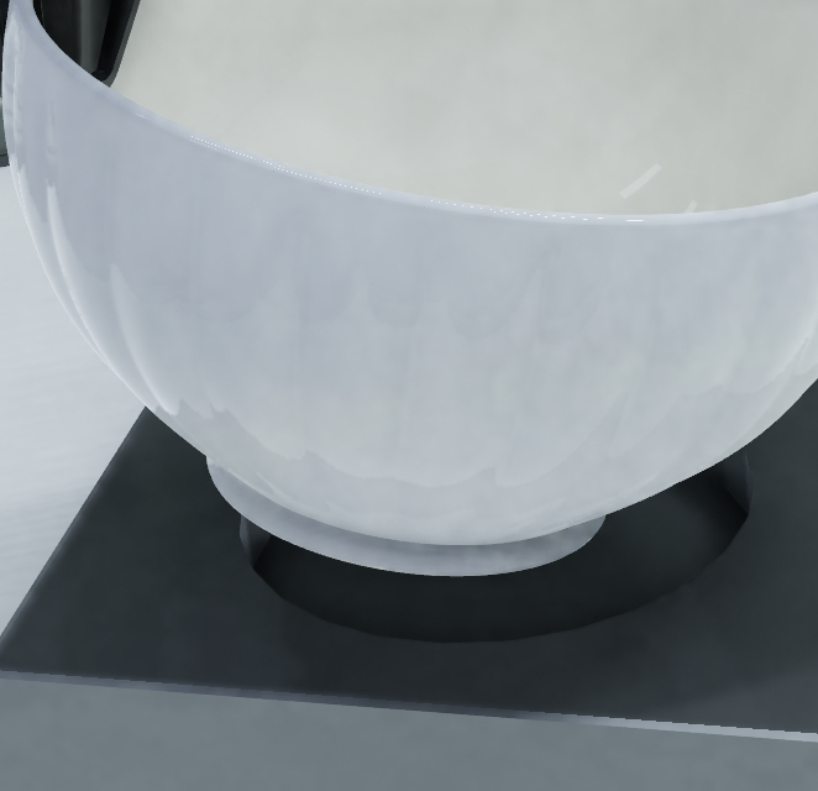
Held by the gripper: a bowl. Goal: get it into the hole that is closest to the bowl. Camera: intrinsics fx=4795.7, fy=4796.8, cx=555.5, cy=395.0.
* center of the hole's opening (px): (496, 499)
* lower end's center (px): (407, 482)
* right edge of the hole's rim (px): (752, 470)
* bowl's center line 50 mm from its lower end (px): (456, 143)
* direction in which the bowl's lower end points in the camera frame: [-0.14, 0.90, 0.42]
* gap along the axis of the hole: 10.7 mm
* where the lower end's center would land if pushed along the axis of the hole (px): (415, 549)
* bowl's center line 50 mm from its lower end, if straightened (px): (368, 156)
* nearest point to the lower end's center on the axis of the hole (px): (488, 433)

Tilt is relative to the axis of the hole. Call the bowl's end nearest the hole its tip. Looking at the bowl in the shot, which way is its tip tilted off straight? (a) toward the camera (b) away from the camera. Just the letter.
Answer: a

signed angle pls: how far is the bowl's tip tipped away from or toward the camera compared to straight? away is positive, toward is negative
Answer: -5°

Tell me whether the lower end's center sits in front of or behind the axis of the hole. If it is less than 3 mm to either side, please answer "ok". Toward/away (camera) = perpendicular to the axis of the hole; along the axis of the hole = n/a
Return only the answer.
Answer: in front

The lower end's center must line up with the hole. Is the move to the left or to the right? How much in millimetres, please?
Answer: right, 11.8 mm
